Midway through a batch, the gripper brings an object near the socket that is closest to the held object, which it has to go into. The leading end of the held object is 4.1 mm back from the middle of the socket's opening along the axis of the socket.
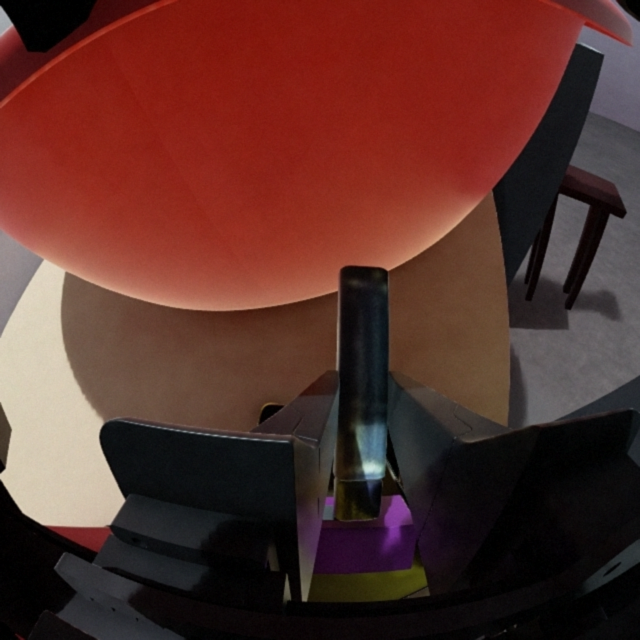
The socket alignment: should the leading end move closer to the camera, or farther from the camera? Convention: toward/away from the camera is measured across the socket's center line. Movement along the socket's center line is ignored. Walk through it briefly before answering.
Leading end at (356, 516), socket at (337, 512)
Gap along the axis ≈ 4.1 mm
Pushed straight in, it lands at (355, 525)
Its miss has a component of 12.1 px closer to the camera
Scale that way ≈ 1.22 px/mm
Offset = 12.1 / 1.22 = 9.9 mm
So: Farther

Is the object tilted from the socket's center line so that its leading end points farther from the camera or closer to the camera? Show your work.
If it were straight, the object would be seen about 61° from end-on
It's seen about 64° from end-on
Its back end leans 64 - 61 = 3° farther from the camera, so its leading end points closer to the camera
So: Closer

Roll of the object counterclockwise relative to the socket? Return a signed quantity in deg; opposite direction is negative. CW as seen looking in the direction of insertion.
4

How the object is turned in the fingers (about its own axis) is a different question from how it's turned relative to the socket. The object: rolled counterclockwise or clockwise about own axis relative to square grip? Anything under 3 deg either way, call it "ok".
Counterclockwise

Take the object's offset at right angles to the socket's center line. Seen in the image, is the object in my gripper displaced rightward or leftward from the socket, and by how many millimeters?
Rightward, 7.0 mm

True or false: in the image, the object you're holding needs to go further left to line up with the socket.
True
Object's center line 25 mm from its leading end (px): (359, 452)
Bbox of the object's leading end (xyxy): [333, 510, 379, 523]
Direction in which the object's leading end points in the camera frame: [-0.03, 0.99, -0.16]
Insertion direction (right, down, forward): [-0.02, 0.99, -0.12]
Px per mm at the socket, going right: 2.5
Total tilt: 3 deg
